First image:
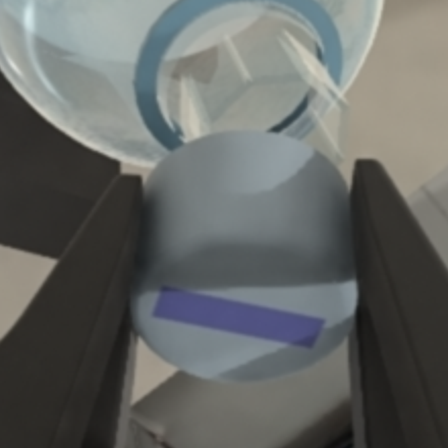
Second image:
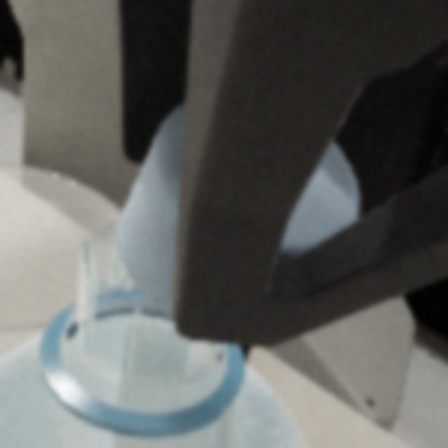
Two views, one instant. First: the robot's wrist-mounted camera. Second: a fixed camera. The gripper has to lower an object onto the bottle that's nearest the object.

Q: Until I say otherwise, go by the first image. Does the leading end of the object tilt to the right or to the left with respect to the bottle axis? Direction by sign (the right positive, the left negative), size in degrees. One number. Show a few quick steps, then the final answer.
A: Leading end at [245, 211]
10 mm back along its center line: [244, 268]
If it were straight, that would be at [265, 259]
The difference has a component of 22.9 px to the left
At about 8.01 px/mm, that's 22.9 / 8.01 = 2.9 mm
Its rear end leans asin(2.9 / 10) = 17° that way, so its leading end points to the right
Answer: 17

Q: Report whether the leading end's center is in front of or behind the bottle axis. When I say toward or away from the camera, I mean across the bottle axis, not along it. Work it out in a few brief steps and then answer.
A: The first image: leading end at [245, 211], bottle at [275, 142]
The second image: leading end at [216, 253], bottle at [156, 260]
Let g be the gap along the axis, d the offset away from the first image's camera, and s the offset to the right in the first image
s ≈ -7.6 mm
In the first image it looks 6.4 mm out along the axis: 0.6 g + 0.8 d + 0.04 s = 6.4
In the second image it looks 8.2 mm across the axis (right is positive): 0.8 d - 0.6 s = 8.2
Solving: g = 5.1 mm, d = 4.5 mm
Answer: behind
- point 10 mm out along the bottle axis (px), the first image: [296, 183]
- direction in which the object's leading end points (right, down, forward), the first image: [-0.03, -0.55, 0.84]
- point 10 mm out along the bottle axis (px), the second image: [165, 203]
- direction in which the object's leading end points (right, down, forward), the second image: [-0.27, 0.48, 0.83]
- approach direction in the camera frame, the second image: [-0.11, 0.69, 0.71]
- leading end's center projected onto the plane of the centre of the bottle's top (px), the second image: [211, 283]
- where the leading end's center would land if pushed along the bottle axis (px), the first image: [236, 189]

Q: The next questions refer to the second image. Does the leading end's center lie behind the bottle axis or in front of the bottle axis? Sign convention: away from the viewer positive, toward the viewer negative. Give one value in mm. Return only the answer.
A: -3.1

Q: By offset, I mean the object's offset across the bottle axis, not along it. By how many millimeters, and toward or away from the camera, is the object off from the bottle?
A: 3.1 mm toward the camera.
